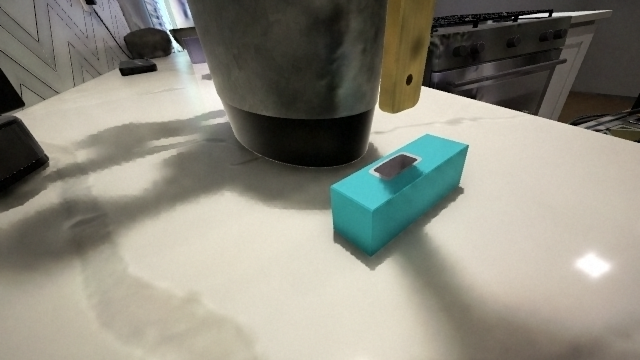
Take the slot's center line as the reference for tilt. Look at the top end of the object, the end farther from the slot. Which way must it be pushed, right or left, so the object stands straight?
Left
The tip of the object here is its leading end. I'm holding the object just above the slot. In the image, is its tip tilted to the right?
No
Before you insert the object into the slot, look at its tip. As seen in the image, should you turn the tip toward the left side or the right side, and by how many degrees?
The right side, 3 degrees
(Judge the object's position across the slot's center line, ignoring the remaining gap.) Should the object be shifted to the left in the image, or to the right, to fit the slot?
It should be shifted to the right.
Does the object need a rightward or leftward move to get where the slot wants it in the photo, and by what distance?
Rightward, 1.0 mm
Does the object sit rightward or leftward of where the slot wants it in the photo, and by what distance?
Leftward, 1.0 mm
